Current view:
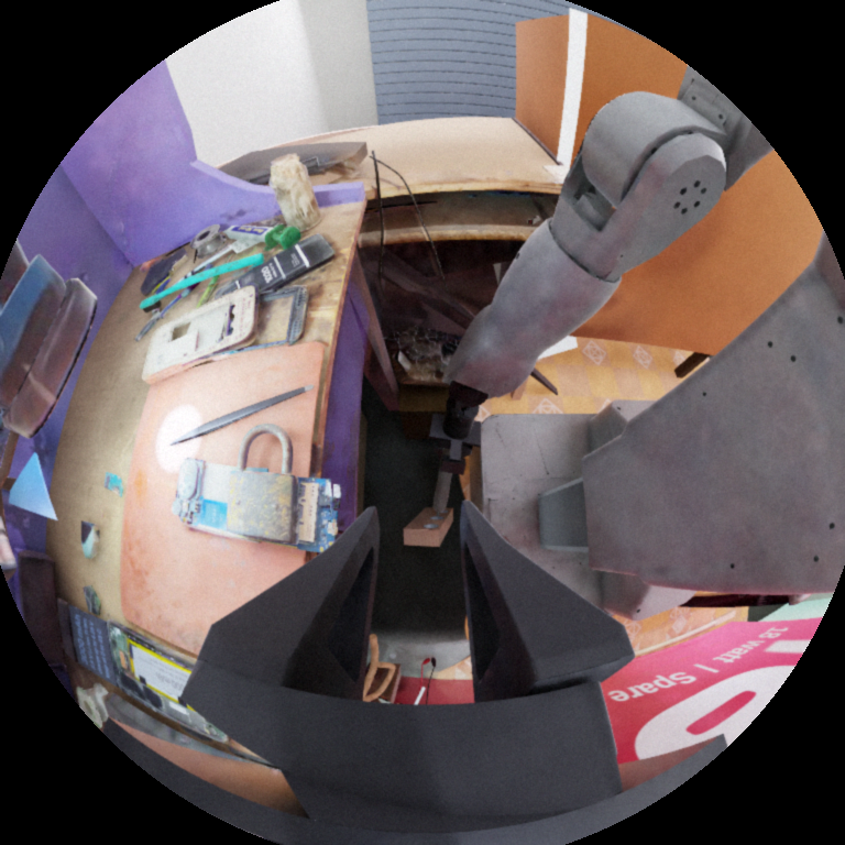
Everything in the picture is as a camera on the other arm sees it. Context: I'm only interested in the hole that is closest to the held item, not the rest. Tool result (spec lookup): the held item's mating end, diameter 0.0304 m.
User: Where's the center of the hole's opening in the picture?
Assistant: (437, 518)

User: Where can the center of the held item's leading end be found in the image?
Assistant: (437, 516)

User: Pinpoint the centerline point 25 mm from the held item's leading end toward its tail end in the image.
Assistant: (439, 506)

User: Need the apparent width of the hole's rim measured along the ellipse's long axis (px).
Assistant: 13

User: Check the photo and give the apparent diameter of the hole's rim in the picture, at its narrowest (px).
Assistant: 3

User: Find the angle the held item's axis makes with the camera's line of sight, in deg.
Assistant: 67

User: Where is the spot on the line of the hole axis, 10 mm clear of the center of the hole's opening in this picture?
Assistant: (436, 514)

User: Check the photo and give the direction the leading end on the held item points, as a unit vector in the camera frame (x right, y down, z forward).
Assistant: [-0.16, 0.98, 0.11]

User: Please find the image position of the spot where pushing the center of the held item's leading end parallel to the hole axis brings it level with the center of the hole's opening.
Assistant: (437, 518)

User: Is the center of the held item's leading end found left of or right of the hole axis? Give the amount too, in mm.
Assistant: Hard to tell from this view: probably between 3 mm left and 9 mm right. I'd look again from closer, or from another side.

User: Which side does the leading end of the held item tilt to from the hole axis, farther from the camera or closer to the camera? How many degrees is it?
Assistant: 10 degrees farther

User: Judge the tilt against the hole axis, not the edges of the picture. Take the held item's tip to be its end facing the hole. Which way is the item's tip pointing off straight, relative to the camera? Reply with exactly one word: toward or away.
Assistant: away

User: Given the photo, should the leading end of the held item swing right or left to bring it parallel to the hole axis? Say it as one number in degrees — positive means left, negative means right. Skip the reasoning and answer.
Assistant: -11
